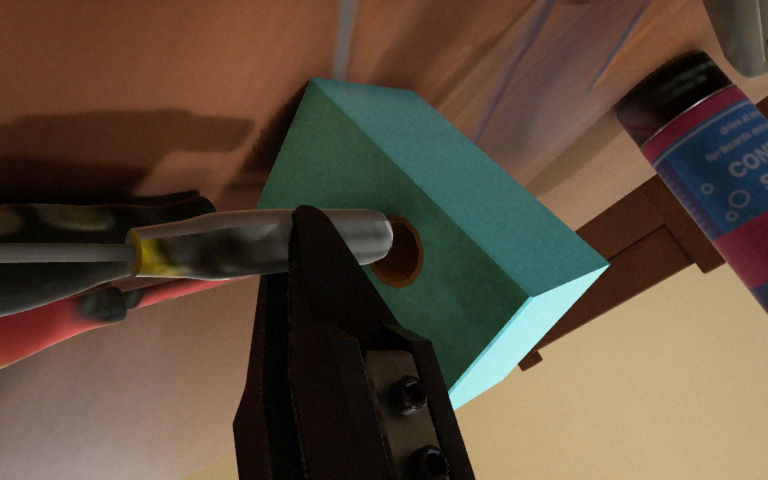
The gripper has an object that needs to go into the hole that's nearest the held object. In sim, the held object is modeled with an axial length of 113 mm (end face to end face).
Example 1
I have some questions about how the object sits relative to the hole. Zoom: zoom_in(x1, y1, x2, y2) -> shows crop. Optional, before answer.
zoom_in(250, 110, 480, 340)
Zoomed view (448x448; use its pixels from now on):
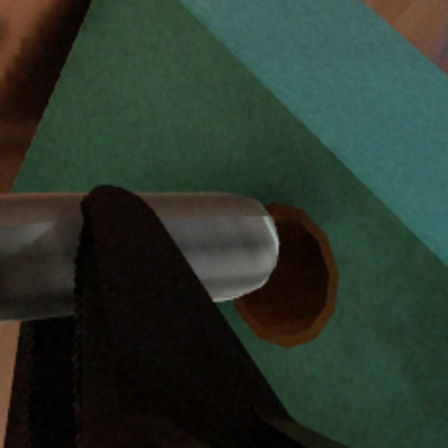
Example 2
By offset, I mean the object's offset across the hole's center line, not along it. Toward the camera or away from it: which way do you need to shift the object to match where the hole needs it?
Away
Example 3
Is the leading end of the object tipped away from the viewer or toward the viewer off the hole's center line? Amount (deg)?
Toward, 3°
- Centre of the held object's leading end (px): [253, 244]
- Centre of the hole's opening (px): [280, 275]
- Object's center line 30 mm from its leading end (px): [38, 254]
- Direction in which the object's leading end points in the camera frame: [0.71, -0.04, 0.71]
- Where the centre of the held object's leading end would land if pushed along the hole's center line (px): [279, 240]
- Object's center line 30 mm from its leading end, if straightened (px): [51, 278]
